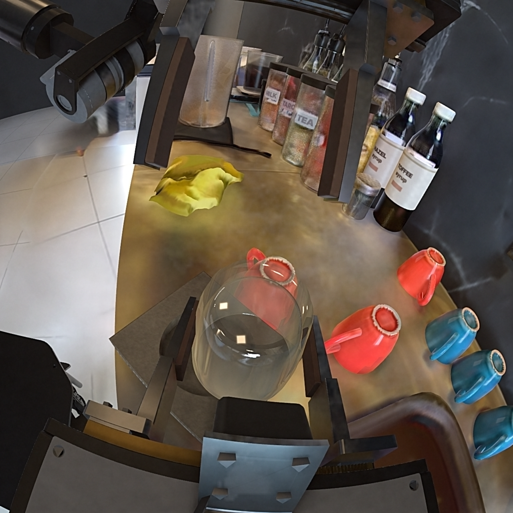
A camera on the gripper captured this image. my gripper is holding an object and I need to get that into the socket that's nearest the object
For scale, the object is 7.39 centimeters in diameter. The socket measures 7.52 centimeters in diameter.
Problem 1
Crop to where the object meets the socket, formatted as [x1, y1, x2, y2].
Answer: [110, 230, 370, 490]
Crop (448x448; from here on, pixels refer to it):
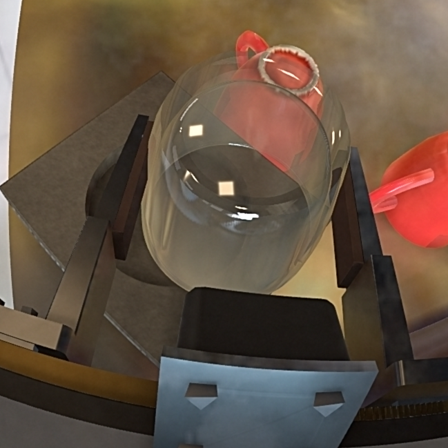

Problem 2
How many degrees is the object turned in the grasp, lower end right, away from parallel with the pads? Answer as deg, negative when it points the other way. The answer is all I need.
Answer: 0

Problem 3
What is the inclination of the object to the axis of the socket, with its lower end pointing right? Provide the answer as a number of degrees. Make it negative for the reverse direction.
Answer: 2

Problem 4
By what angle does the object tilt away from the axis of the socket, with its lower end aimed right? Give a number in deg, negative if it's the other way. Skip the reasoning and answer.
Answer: 2

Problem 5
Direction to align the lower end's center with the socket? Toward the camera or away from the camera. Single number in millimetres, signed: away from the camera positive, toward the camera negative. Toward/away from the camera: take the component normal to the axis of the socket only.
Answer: 2.9

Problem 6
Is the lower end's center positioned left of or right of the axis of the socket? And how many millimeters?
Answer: 26.9 mm right

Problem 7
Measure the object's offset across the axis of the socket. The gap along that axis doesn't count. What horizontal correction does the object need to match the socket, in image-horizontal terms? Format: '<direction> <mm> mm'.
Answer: left 26.9 mm

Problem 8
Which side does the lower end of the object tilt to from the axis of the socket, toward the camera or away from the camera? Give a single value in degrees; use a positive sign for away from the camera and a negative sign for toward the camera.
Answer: 3

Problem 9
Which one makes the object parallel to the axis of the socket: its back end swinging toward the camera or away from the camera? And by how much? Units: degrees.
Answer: 3 degrees away
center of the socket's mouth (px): [168, 205]
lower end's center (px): [229, 217]
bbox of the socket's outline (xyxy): [85, 133, 251, 286]
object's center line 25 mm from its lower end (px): [236, 196]
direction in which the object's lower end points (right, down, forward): [-0.14, 0.64, 0.75]
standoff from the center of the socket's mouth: 9.9 mm
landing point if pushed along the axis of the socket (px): [226, 225]
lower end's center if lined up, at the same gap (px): [169, 196]
